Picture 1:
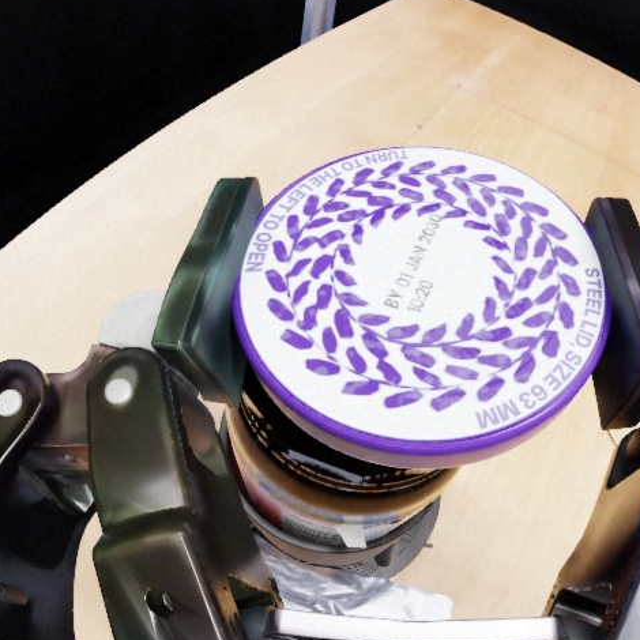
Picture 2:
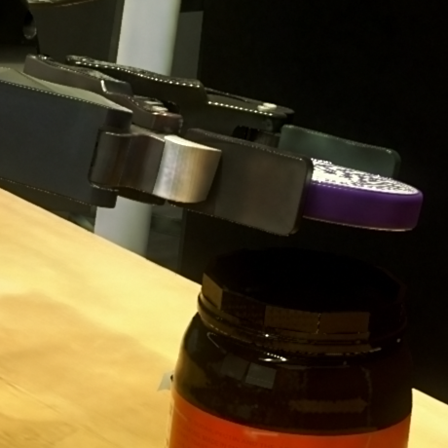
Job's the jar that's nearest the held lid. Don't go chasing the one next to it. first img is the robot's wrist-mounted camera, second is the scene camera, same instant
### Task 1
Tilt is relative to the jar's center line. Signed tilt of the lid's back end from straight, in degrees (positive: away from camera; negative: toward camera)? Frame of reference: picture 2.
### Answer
+10°
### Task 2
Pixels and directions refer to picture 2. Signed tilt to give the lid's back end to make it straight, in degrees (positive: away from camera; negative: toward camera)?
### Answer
-10°
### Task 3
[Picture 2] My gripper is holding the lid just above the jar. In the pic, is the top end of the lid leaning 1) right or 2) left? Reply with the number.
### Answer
1
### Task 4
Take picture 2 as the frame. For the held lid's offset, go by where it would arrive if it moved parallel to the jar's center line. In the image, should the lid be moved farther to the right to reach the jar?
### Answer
Yes
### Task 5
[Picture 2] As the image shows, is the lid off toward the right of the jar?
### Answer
No
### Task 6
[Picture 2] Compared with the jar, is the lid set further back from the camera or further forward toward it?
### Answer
Further forward
